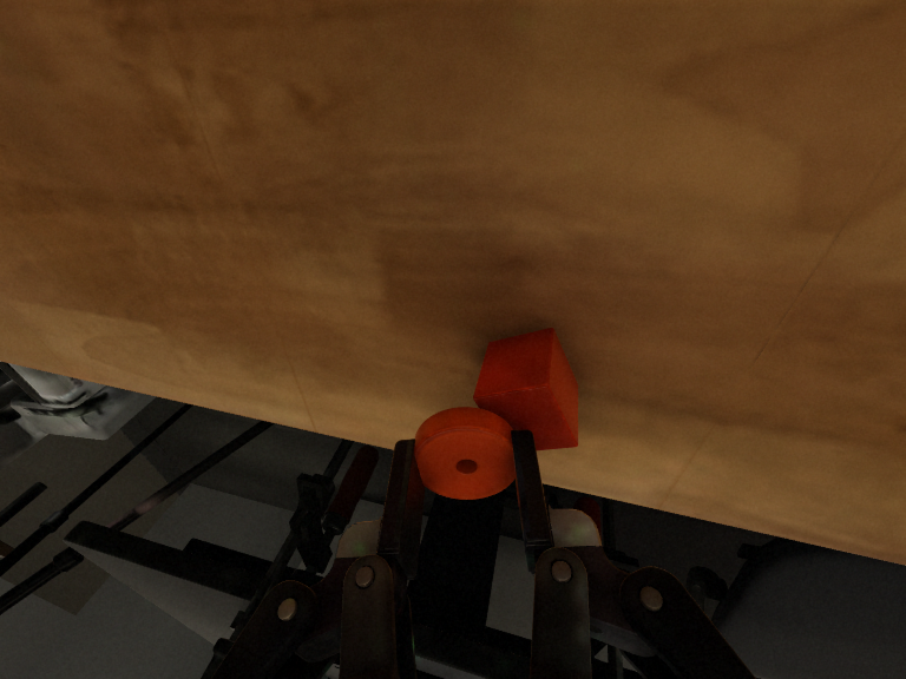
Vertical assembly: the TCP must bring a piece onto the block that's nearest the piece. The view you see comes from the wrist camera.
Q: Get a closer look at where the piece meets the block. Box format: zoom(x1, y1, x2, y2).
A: zoom(280, 260, 610, 590)
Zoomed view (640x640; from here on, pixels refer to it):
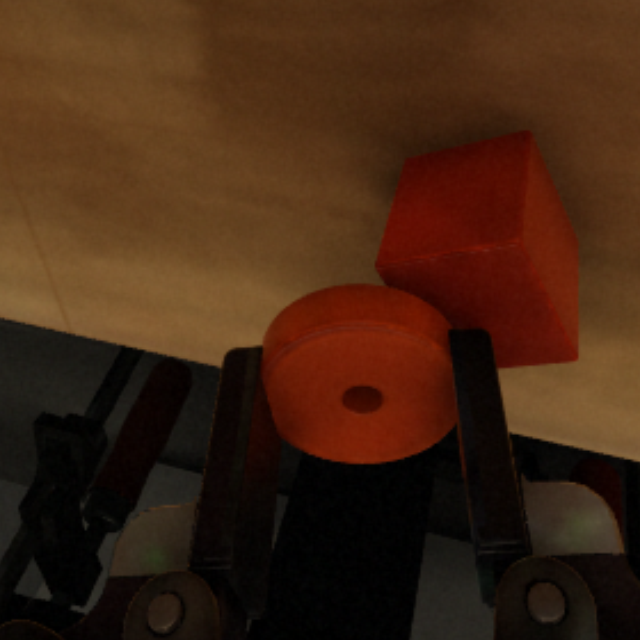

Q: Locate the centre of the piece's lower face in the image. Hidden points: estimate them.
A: (360, 356)

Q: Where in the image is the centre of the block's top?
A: (476, 316)

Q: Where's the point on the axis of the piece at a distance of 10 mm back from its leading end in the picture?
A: (360, 399)

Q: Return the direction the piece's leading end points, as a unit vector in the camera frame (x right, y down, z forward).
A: [0.03, -0.52, 0.85]

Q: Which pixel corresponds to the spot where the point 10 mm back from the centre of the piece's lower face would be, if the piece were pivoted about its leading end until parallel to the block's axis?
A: (347, 402)

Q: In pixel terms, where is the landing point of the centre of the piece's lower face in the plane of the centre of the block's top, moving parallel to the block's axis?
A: (370, 320)

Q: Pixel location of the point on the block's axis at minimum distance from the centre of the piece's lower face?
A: (470, 354)

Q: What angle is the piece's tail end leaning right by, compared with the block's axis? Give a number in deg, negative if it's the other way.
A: +12

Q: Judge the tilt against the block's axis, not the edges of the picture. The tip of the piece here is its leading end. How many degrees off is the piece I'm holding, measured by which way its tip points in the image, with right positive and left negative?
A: -12°

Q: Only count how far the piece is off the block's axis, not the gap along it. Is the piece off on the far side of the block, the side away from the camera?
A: Yes

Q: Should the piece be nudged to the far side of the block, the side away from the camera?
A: No

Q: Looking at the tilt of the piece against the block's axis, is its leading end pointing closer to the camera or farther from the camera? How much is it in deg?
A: Farther, 8°
